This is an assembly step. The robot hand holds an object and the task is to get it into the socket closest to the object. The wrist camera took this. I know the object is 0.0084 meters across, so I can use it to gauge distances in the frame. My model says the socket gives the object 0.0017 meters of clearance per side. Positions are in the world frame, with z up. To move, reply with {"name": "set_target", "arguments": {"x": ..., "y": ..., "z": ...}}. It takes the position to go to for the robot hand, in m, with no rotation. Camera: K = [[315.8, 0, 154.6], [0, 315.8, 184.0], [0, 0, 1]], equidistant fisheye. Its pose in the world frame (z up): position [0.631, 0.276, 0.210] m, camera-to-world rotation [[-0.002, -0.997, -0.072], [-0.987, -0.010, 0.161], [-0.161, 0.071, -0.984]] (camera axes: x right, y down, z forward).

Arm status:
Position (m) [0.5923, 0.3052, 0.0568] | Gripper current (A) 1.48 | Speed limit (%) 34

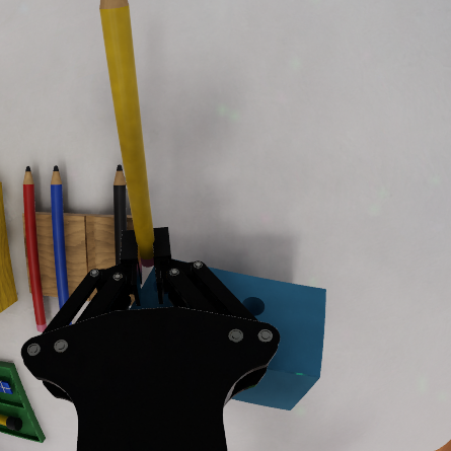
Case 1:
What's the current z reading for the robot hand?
0.0568 m
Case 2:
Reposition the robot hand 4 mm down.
{"name": "set_target", "arguments": {"x": 0.5923, "y": 0.3052, "z": 0.0528}}
